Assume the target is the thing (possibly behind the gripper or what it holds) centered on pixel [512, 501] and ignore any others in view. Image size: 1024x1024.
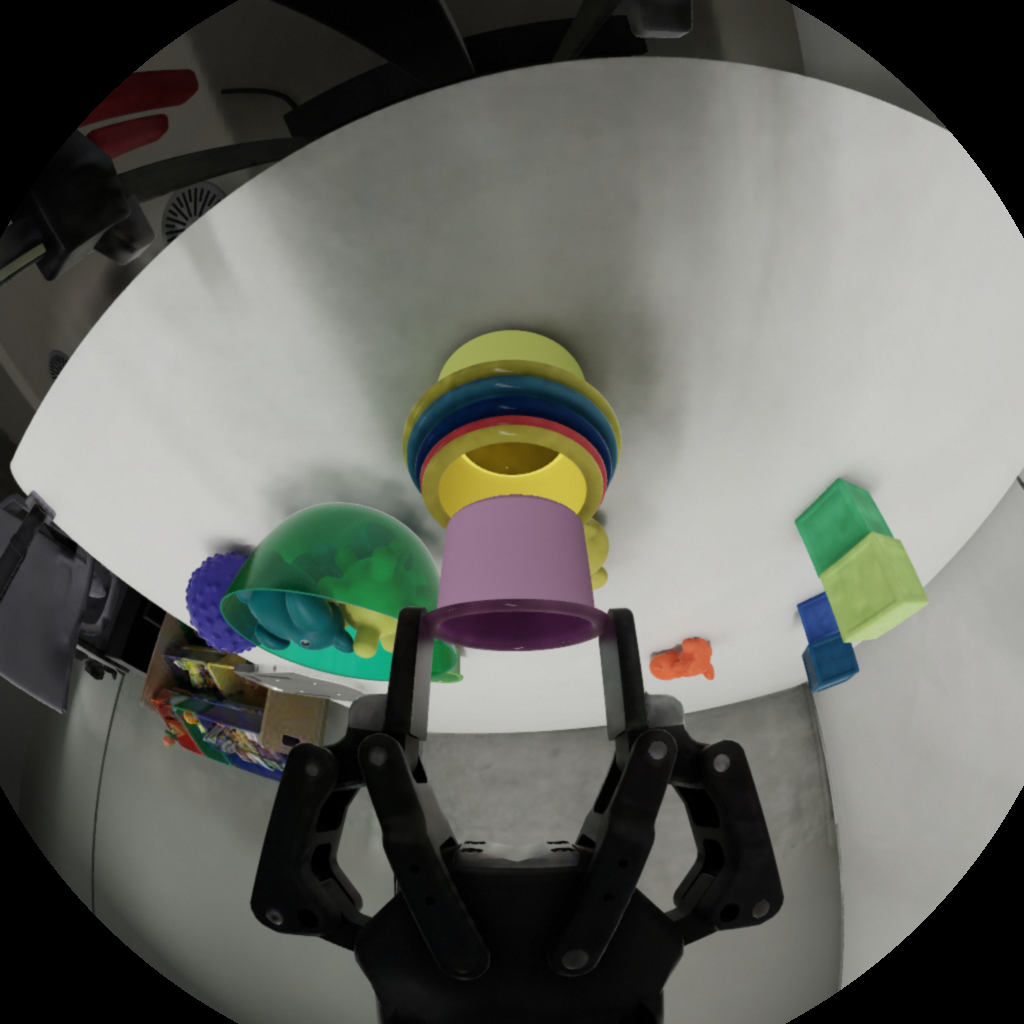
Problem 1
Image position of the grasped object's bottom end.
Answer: (515, 527)
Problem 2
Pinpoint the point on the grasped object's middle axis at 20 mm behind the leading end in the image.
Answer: (515, 580)
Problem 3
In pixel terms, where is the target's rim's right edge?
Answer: (588, 500)
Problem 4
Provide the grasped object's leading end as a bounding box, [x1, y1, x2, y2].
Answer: [450, 491, 580, 554]
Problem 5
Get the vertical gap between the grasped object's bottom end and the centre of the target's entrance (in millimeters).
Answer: 9
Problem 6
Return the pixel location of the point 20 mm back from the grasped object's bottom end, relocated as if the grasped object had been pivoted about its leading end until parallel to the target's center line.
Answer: (515, 576)
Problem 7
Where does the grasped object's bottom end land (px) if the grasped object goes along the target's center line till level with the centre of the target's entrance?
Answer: (514, 508)
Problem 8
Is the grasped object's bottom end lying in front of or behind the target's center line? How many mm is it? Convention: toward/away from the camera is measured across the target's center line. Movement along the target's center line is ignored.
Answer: 4 mm behind
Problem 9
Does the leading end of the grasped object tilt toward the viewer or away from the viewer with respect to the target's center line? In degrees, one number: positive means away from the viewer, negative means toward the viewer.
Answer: -8.1
